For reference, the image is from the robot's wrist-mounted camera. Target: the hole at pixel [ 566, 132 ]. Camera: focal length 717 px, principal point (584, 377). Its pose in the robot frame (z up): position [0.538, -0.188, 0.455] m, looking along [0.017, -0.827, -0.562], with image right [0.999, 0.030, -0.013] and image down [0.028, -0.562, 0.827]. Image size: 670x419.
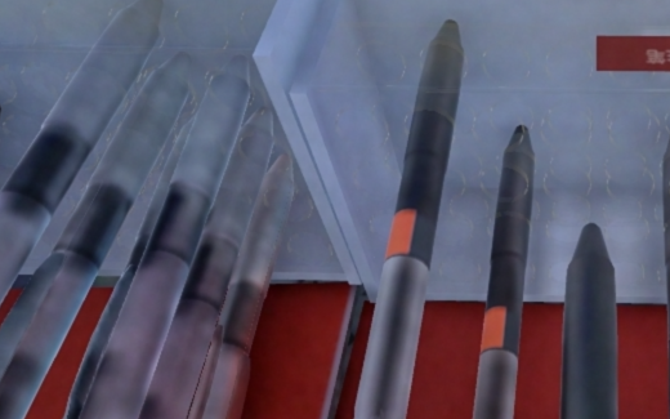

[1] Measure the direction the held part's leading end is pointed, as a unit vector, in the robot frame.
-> [0.00, 0.00, -1.00]
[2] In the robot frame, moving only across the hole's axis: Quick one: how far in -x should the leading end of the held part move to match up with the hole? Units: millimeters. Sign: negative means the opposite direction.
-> 6.6
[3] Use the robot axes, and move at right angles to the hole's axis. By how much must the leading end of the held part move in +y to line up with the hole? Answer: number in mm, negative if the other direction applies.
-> -3.2
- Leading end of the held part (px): (591, 226)
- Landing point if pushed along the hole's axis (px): (592, 122)
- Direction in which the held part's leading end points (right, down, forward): [0.02, -0.83, 0.56]
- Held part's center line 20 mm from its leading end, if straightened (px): (590, 295)
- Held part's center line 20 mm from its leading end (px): (590, 295)
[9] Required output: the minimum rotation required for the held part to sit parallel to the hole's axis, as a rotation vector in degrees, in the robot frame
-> [0, 0, 0]
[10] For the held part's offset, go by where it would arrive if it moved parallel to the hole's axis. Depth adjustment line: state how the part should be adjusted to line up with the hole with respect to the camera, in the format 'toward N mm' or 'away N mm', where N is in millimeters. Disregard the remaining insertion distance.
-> away 3.2 mm
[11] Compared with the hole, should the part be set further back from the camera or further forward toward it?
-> Further back
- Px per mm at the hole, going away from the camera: 3.3
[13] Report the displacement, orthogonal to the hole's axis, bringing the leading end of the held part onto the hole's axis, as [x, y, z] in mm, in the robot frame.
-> [-6.6, -3.2, 0.0]
